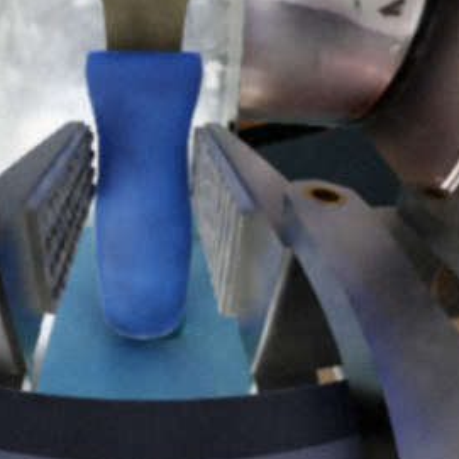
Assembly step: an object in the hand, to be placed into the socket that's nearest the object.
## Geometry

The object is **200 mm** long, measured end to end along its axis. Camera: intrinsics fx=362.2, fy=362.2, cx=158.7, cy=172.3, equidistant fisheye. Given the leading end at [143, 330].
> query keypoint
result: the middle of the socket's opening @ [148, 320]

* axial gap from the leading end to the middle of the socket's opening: 1.6 mm
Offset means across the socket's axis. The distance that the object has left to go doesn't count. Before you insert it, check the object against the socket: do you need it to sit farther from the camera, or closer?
Farther
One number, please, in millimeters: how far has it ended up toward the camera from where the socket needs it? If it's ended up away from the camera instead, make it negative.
+7.5 mm
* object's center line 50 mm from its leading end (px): [142, 230]
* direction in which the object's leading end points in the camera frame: [-0.02, 0.90, 0.44]
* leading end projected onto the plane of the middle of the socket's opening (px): [143, 333]
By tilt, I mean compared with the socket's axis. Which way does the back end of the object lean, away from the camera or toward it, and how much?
Toward the camera, 2 degrees.
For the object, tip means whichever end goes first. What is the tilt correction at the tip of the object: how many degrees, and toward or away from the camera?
2° toward the camera
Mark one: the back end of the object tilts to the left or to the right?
left
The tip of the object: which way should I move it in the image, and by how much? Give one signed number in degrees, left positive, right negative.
8°
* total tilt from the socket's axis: 8 degrees
